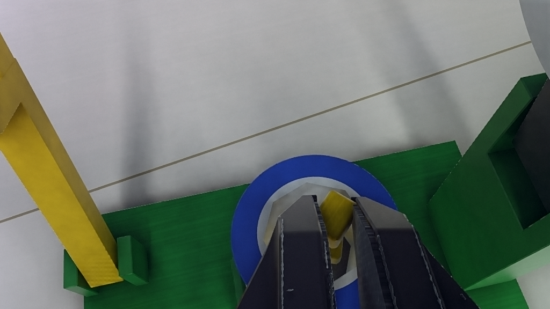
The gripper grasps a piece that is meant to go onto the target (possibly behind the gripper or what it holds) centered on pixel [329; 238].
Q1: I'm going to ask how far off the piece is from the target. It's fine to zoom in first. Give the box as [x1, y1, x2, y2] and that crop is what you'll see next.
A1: [260, 180, 380, 300]
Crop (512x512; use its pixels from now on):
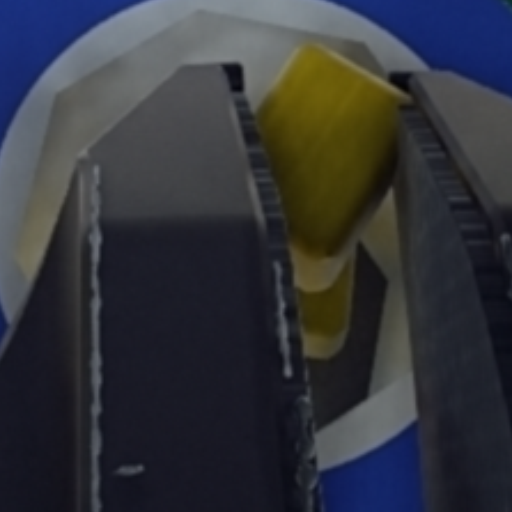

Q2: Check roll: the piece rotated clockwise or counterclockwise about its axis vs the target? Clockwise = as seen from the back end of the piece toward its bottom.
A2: Clockwise

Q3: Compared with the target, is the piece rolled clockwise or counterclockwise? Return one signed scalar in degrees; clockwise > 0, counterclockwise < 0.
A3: 25

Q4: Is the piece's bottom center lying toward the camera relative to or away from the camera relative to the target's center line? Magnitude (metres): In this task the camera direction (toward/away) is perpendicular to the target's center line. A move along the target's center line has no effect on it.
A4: Toward, 0.002 m

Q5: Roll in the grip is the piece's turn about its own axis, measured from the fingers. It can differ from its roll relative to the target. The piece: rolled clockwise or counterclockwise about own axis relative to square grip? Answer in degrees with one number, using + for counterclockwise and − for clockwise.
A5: -34

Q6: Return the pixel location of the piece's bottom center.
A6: (308, 189)

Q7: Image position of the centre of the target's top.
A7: (296, 249)

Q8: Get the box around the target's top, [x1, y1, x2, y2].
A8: [228, 164, 363, 339]

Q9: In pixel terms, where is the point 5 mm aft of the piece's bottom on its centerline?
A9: (314, 162)

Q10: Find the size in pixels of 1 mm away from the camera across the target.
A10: 14.3

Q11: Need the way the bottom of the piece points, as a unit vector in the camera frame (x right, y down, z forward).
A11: [0.05, 0.44, 0.89]

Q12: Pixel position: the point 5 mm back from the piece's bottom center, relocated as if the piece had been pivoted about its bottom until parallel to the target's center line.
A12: (314, 162)

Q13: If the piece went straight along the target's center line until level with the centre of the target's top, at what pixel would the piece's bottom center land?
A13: (290, 280)

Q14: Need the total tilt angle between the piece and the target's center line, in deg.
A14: 0°
